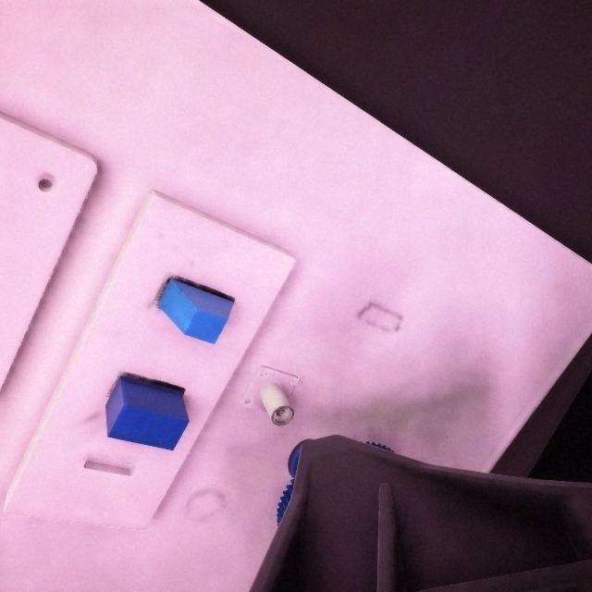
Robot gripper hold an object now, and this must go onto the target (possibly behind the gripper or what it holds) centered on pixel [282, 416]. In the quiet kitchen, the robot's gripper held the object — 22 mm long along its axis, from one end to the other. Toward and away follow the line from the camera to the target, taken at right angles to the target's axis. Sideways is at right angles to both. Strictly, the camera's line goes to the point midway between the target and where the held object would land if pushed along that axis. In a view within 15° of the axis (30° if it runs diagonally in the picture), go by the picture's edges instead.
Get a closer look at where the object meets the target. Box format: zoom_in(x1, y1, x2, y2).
zoom_in(220, 380, 340, 500)
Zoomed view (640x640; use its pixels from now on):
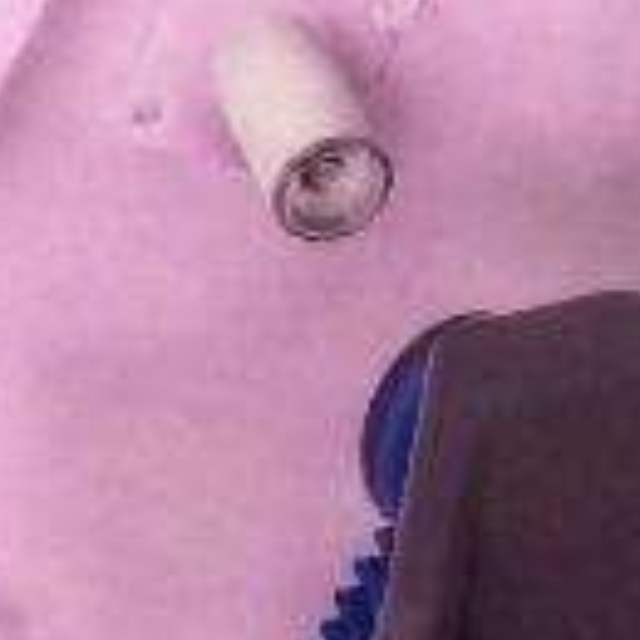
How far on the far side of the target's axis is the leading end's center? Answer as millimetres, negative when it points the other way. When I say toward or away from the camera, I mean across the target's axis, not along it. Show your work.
Leading end at [451, 421], target at [334, 193]
Gap along the axis ≈ 21.7 mm
Pushed straight on, it lands at [334, 198]
Its miss has a component of 4.0 px away from the camera
Scale that way ≈ 11.45 px/mm
Offset = 4.0 / 11.45 = 0.3 mm
=> +0.3
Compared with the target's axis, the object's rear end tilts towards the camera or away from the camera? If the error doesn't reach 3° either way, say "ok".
Towards
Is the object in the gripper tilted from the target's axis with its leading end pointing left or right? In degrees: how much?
Left, 20°
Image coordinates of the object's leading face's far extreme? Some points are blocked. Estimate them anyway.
[498, 499]
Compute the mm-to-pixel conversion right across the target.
15.4
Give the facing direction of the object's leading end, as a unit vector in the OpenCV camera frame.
[-0.57, -0.12, 0.81]
